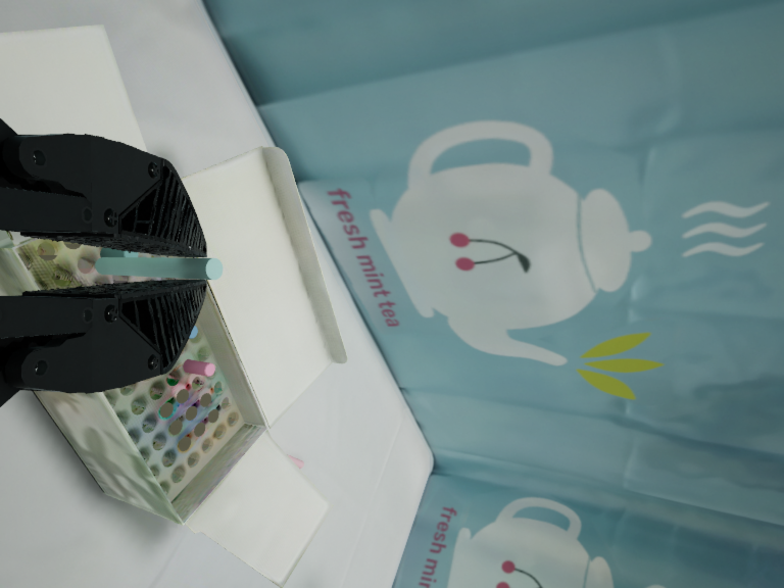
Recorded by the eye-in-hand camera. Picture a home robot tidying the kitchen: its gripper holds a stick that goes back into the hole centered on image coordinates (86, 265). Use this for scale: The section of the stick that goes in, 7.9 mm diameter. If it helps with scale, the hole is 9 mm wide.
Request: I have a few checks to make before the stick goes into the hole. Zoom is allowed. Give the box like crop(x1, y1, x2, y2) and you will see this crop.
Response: crop(30, 230, 160, 360)
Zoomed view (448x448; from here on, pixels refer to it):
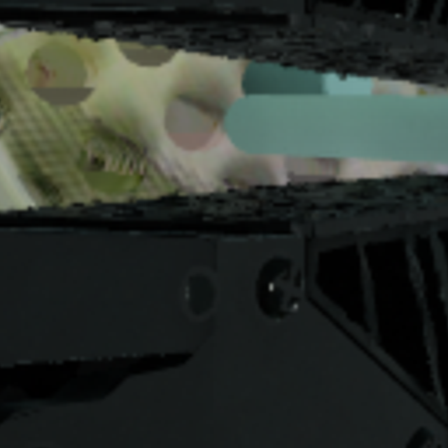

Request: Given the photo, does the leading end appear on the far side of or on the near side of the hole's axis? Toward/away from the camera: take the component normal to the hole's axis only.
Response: Near side

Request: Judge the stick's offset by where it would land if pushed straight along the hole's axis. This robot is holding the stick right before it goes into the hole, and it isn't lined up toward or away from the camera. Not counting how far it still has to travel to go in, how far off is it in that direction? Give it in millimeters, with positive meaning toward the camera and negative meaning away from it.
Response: +7.3 mm
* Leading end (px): [252, 124]
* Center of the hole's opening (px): [196, 121]
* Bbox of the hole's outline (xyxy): [163, 91, 227, 152]
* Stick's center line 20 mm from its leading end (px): [348, 127]
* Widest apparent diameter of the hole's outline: 64 px
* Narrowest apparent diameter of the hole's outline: 60 px
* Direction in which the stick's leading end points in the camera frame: [-0.89, -0.04, 0.45]
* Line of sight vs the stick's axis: 31.8 degrees
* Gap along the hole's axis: 25.7 mm
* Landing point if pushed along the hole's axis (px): [142, 121]
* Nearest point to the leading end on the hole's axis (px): [305, 125]
